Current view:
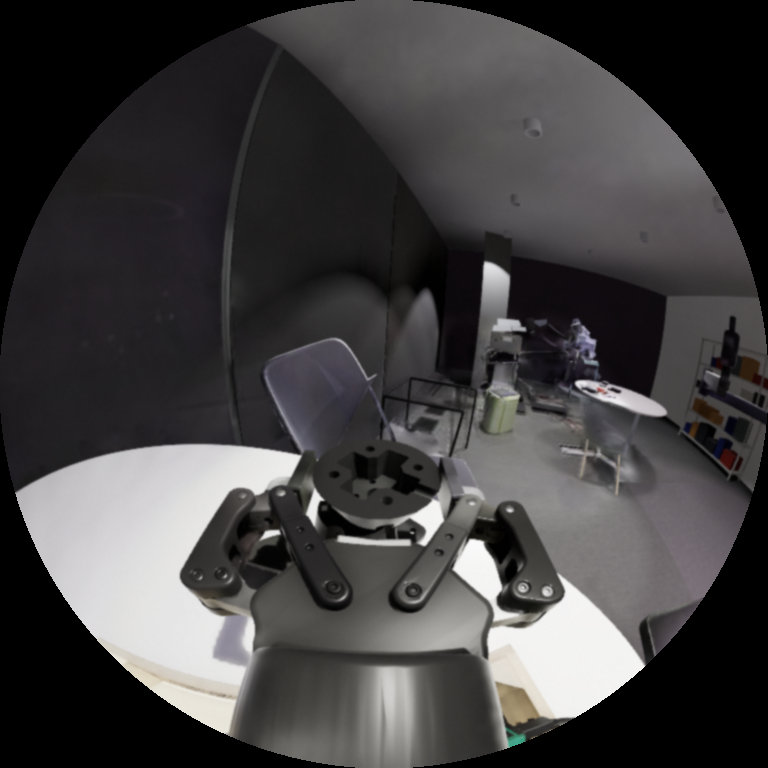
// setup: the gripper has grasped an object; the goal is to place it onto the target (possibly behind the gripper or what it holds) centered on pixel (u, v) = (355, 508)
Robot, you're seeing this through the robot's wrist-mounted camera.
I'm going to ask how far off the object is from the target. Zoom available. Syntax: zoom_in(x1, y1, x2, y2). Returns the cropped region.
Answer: zoom_in(270, 390, 480, 600)
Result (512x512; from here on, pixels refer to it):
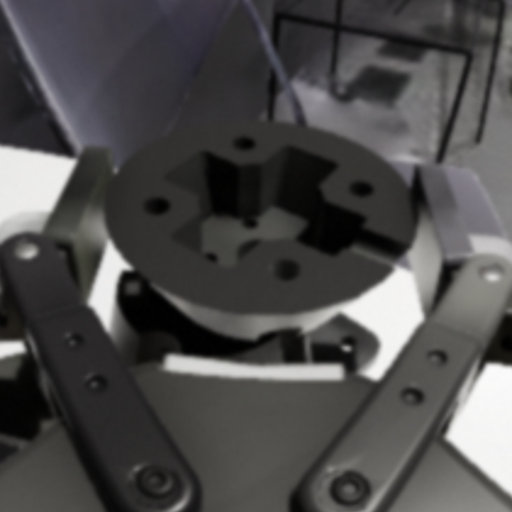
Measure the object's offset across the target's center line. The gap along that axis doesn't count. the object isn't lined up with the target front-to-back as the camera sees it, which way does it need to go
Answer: forward, toward the camera
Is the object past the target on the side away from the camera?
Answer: Yes
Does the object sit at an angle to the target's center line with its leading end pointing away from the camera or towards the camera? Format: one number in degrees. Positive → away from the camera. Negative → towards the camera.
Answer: 1
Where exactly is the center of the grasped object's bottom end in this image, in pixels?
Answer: [257, 272]
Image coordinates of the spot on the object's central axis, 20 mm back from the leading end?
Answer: [260, 213]
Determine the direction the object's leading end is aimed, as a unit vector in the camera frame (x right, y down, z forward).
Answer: [-0.05, 0.95, 0.32]
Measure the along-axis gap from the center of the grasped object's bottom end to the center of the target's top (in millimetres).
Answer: 4 mm
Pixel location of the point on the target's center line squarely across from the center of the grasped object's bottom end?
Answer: [207, 277]
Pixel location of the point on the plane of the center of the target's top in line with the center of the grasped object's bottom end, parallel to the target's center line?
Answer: [257, 283]
